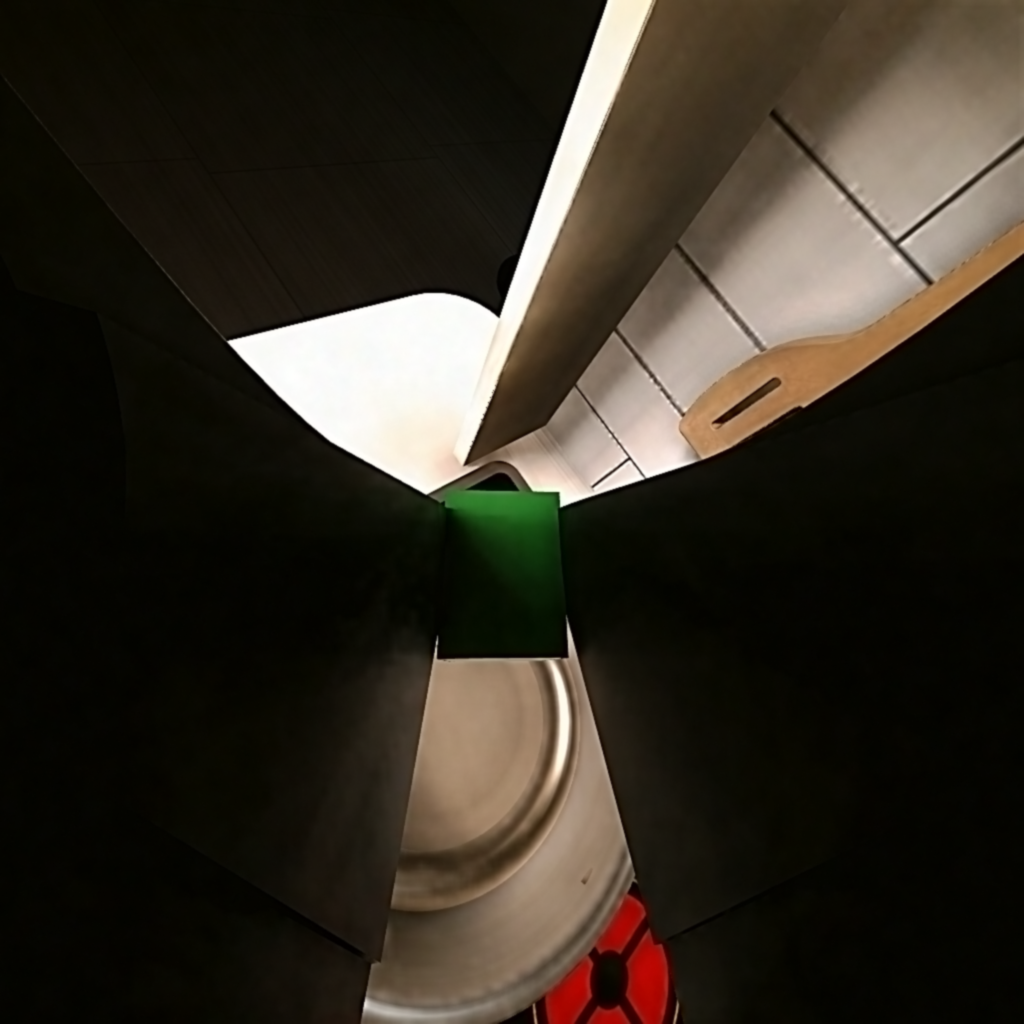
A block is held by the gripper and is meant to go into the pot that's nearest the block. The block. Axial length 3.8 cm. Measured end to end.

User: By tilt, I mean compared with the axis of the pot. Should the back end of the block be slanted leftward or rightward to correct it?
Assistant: It should be slanted rightward.
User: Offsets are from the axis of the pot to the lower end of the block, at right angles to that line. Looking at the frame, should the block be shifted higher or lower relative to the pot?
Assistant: Lower
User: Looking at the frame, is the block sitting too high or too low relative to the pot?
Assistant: Too high
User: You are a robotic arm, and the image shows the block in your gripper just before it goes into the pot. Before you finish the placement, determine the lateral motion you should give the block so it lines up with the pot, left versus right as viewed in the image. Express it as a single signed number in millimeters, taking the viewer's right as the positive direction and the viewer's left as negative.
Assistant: -2.4 mm
